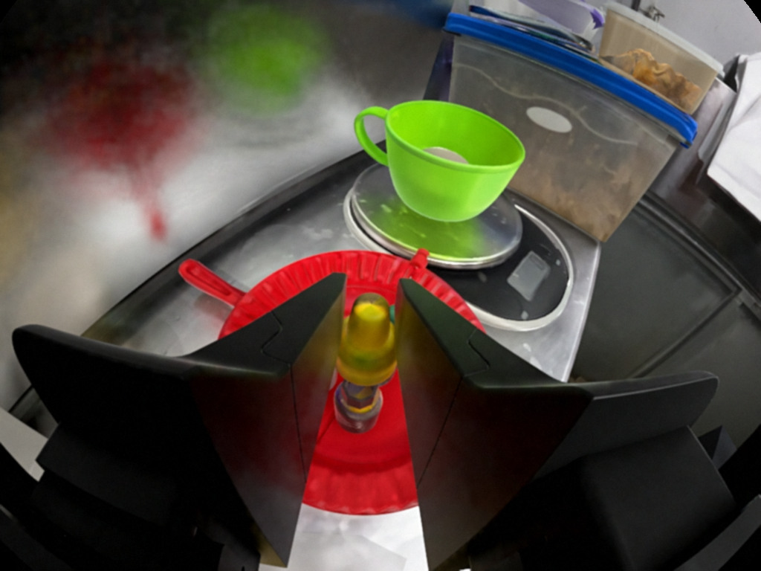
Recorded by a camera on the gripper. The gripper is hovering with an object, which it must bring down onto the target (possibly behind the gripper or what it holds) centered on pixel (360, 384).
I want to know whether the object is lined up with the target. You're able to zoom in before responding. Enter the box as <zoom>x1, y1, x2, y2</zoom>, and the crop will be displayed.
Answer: <zoom>240, 250, 450, 460</zoom>
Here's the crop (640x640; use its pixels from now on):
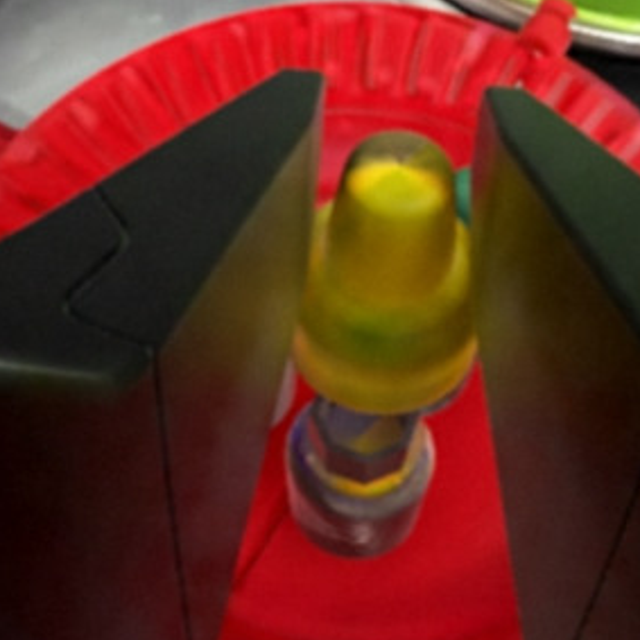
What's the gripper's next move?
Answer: Shift the object 5.4 mm to the far side. Then slide it straight on.
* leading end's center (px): (379, 331)
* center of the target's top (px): (365, 411)
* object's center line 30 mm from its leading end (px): (400, 174)
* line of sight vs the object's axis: 26 deg
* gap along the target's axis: 39.1 mm
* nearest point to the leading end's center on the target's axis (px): (381, 288)
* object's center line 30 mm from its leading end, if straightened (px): (401, 176)
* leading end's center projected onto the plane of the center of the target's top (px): (363, 445)
